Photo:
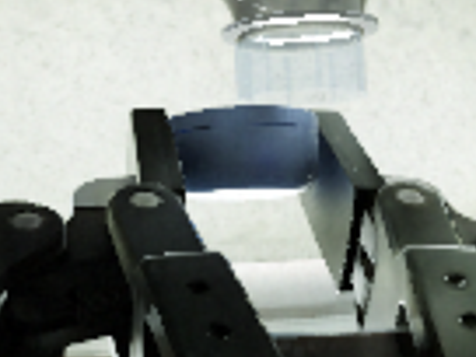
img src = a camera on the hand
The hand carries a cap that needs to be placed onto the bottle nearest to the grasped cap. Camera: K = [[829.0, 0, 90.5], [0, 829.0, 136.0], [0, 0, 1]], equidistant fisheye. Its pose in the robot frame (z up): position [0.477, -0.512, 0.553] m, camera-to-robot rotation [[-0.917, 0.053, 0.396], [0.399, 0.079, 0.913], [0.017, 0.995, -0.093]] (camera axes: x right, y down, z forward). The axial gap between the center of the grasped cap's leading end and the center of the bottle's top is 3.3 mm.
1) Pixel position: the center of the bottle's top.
[303, 99]
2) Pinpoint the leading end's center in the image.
[238, 120]
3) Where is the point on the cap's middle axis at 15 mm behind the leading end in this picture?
[242, 194]
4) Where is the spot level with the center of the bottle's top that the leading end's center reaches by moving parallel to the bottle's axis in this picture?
[237, 104]
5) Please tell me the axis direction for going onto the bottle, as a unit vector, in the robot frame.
[0.00, 0.00, -1.00]
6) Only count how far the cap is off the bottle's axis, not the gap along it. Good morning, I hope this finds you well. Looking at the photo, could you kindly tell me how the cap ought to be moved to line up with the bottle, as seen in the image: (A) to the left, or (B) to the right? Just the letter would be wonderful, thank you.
B
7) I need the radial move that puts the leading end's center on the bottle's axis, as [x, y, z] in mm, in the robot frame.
[-13.8, -1.4, 0.0]
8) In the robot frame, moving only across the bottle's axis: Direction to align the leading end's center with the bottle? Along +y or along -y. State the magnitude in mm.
Can't tell exactly from this view: probably between 14.0 mm -y and 1.0 mm +y. I'd look again from closer, or from another side.
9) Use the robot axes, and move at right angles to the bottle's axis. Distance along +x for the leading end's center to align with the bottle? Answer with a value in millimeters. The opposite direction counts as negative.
-13.8
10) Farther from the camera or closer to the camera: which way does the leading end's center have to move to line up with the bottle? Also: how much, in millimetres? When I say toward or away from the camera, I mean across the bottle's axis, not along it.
Can't tell exactly from this view: probably between 22.0 mm closer and 1.0 mm closer. I'd look again from closer, or from another side.
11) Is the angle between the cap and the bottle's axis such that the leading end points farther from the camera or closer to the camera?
Farther
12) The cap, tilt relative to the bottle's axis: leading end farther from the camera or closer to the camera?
Farther
